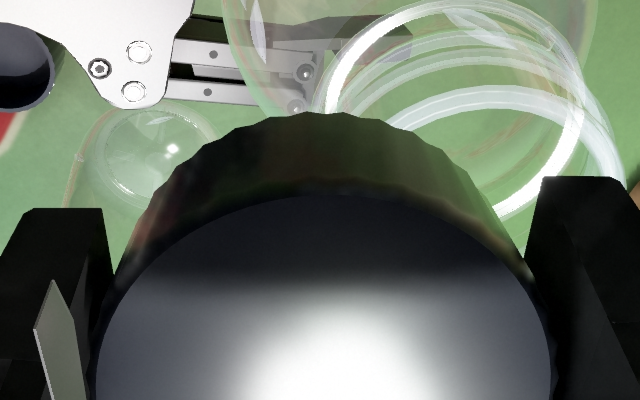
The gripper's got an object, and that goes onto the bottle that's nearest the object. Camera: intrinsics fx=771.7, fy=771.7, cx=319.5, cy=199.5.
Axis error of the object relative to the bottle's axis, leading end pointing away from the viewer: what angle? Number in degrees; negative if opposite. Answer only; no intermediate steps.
13.2
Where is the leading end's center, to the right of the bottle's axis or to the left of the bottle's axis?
left
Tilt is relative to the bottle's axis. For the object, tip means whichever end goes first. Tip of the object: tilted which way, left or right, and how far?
2.4° to the left
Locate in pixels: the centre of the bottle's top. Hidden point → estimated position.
(478, 224)
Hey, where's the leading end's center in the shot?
(318, 295)
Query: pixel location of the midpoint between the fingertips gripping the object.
(320, 264)
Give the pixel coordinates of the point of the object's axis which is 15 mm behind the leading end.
(323, 382)
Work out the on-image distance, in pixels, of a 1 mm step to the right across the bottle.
9.1
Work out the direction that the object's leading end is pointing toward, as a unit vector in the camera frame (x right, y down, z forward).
[-0.04, -0.39, 0.92]
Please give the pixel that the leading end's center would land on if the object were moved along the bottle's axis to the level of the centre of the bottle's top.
(315, 248)
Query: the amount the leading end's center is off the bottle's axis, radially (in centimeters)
1.85 cm
